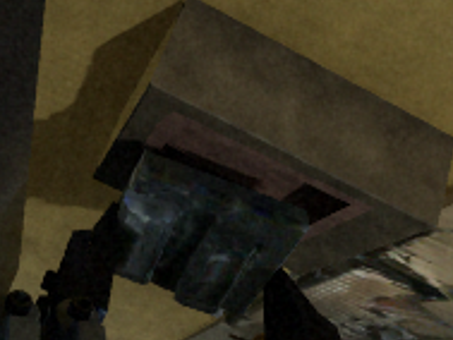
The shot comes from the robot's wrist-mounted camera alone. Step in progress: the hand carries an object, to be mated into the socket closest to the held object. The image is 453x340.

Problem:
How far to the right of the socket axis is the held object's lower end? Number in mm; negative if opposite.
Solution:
-8.4
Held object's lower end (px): [197, 225]

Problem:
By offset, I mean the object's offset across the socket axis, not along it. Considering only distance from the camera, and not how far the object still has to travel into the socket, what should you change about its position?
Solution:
Move it closer to the camera

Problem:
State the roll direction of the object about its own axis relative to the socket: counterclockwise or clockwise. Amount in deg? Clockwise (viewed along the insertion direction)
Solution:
Counterclockwise, 1°
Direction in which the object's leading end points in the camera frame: [0.05, -0.63, 0.78]
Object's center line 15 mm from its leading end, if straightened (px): [181, 268]
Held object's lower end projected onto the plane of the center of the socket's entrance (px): [211, 188]
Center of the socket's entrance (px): [239, 187]

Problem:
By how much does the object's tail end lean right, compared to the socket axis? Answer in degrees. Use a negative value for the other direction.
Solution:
11

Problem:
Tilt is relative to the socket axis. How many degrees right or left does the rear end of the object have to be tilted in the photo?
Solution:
11° left.

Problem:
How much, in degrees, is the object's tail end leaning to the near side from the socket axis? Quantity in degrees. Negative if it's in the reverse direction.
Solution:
30

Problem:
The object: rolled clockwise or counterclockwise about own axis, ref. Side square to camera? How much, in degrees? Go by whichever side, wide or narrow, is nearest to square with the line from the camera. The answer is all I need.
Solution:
Clockwise, 22°
